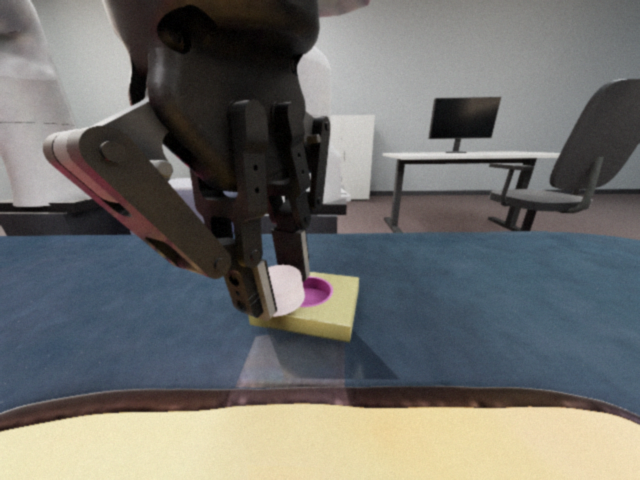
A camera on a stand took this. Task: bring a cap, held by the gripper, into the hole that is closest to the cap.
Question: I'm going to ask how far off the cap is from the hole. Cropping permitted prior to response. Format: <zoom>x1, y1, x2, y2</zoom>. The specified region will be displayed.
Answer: <zoom>190, 190, 390, 390</zoom>
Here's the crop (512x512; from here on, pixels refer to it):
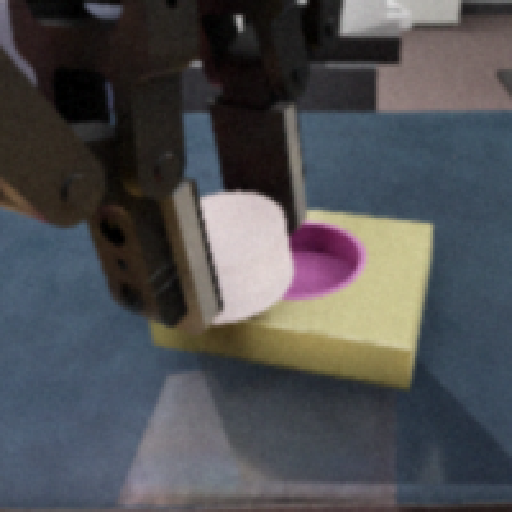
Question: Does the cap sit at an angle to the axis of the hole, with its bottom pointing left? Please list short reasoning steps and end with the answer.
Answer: Bottom at (232, 278)
10 mm back along its center line: (225, 247)
If it were straight, that would be at (228, 245)
The difference has a component of 3.7 px left
At about 4.05 px/mm, that's 3.7 / 4.05 = 0.9 mm
Its rear end leans asin(0.9 / 10) = 5° that way, so its bottom points right
Final answer: no
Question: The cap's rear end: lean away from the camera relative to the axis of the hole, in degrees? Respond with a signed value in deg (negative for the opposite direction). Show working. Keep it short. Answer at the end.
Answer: If it were straight, the cap would be seen about 54° from end-on
It's seen about 52° from end-on
Its rear end leans 54 - 52 = 2° toward the camera, so its bottom points away from the camera
Final answer: -2
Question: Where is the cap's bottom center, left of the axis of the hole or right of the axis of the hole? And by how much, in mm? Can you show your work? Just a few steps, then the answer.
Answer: Bottom at (232, 278), hole at (299, 256)
Gap along the axis ≈ 3.1 mm
Pushed straight in, it lands at (232, 288)
Its miss has a component of 68.0 px left
Scale that way ≈ 3.73 px/mm
Offset = 68.0 / 3.73 = 18.2 mm
Final answer: left, 18.2 mm
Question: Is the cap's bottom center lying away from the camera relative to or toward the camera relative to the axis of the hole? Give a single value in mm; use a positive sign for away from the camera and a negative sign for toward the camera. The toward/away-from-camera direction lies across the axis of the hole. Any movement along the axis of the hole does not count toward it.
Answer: -11.6
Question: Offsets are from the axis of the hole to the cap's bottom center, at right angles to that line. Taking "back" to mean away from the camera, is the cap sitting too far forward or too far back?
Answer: too far forward
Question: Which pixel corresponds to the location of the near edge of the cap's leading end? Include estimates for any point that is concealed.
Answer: (231, 322)
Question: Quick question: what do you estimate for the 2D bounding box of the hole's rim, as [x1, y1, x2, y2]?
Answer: [237, 224, 360, 295]
